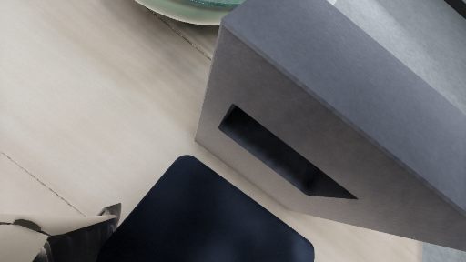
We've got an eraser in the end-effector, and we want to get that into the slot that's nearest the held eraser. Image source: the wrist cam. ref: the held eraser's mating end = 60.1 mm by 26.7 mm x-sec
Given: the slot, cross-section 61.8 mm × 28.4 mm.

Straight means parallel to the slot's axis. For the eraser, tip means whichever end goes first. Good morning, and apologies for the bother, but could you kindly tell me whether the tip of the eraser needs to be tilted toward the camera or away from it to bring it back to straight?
Away
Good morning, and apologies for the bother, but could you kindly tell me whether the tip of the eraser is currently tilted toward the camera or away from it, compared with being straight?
Toward
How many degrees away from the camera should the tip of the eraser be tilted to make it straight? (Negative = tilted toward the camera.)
8°
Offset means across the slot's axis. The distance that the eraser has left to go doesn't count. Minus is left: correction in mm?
6 mm
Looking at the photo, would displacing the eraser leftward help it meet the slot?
No
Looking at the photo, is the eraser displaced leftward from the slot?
Yes
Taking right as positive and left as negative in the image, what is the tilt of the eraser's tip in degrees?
2°
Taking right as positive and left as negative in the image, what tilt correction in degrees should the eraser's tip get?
-2°
